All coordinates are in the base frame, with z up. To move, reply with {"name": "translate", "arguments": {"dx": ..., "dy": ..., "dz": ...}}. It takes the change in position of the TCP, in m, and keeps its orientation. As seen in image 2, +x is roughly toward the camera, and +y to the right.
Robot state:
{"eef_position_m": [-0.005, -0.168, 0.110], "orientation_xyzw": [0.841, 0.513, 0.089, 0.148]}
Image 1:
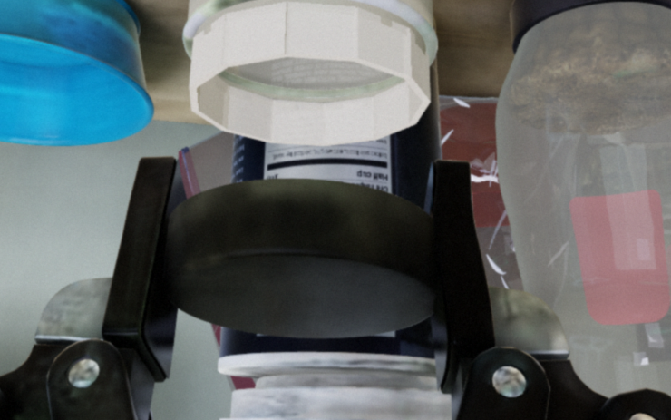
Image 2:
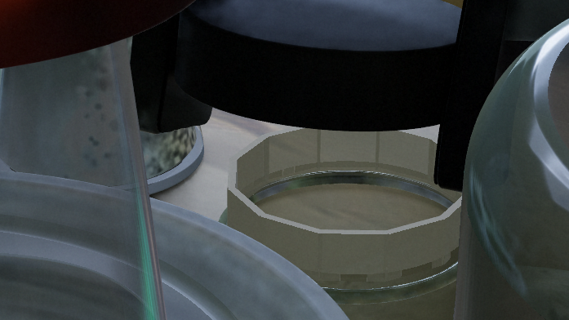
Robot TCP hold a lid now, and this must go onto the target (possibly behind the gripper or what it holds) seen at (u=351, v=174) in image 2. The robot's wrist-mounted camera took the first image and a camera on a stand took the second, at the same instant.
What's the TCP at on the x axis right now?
-0.005 m
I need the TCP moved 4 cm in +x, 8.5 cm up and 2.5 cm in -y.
{"name": "translate", "arguments": {"dx": 0.040, "dy": -0.025, "dz": 0.085}}
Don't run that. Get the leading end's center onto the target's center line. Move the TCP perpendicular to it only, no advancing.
{"name": "translate", "arguments": {"dx": -0.010, "dy": 0.006, "dz": 0.000}}
